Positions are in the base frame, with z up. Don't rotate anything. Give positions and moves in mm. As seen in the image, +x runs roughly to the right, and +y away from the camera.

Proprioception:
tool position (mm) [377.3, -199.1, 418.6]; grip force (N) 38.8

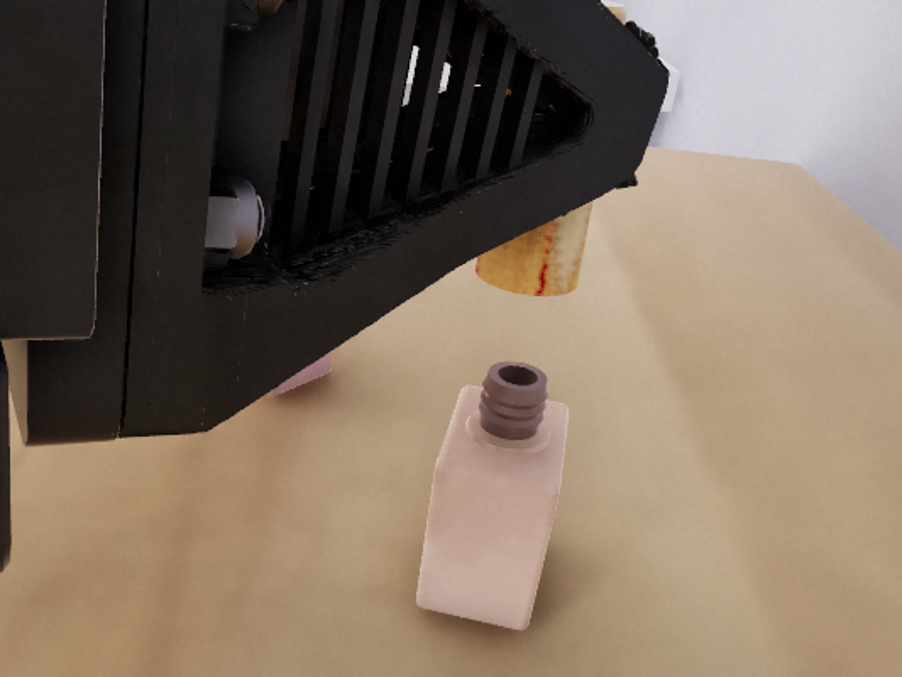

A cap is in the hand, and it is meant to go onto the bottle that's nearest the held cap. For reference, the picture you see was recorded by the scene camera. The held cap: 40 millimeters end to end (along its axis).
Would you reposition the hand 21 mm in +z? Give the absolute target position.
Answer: [377.3, -199.1, 439.6]
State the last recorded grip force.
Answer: 38.8 N
